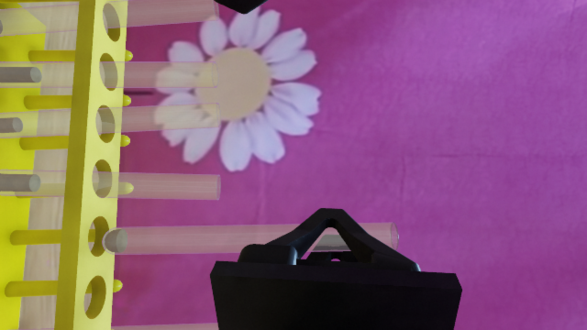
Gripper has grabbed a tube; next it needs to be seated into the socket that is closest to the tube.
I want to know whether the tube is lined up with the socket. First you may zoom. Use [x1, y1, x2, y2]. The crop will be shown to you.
[20, 150, 170, 300]
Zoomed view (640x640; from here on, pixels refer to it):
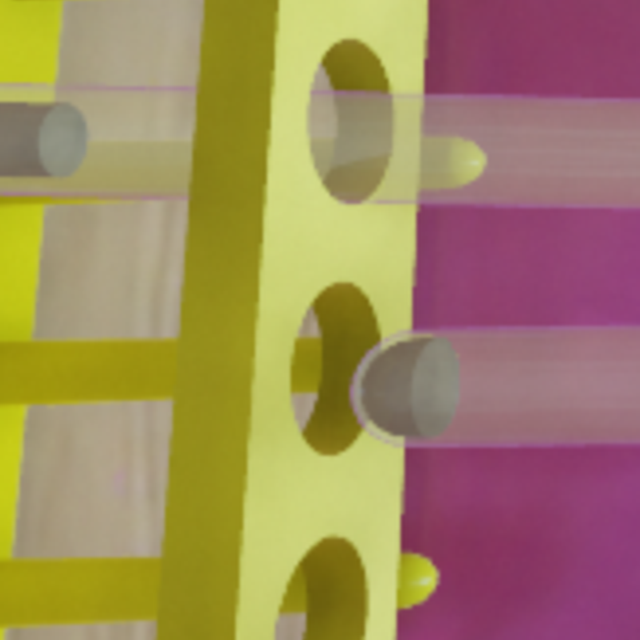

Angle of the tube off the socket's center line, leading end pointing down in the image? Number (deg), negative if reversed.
-1

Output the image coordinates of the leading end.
[359, 388]

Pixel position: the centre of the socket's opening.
[338, 367]

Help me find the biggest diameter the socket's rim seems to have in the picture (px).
175

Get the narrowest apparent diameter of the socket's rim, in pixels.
90

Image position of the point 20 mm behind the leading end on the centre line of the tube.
[513, 386]

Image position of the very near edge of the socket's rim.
[290, 368]

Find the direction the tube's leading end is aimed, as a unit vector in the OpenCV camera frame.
[-1.00, 0.02, 0.02]

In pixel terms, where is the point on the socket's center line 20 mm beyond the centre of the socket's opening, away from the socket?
[493, 363]

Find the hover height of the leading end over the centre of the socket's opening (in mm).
3.8

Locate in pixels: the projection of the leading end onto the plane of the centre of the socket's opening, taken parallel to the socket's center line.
[329, 389]

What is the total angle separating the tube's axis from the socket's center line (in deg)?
2
